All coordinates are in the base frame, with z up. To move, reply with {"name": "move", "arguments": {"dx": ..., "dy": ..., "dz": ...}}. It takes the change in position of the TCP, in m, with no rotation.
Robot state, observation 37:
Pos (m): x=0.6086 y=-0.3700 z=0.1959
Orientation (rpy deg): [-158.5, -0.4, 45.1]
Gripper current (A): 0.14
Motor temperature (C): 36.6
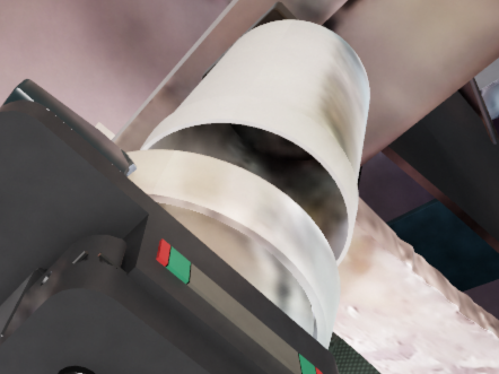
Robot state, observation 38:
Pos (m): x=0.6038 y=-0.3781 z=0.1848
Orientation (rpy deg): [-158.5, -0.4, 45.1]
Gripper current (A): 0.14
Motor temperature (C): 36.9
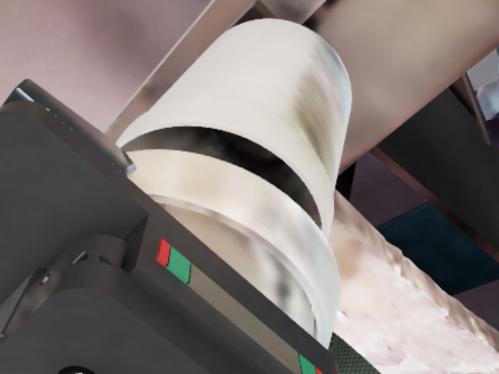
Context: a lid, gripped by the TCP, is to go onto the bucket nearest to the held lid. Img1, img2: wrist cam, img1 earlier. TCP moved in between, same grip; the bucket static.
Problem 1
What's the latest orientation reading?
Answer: [-158.5, -0.4, 45.1]
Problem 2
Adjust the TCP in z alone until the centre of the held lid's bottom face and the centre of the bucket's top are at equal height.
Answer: {"name": "move", "arguments": {"dx": 0.0000, "dy": 0.0000, "dz": -0.0307}}
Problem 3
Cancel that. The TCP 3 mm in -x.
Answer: {"name": "move", "arguments": {"dx": -0.0030, "dy": 0.0000, "dz": 0.0000}}
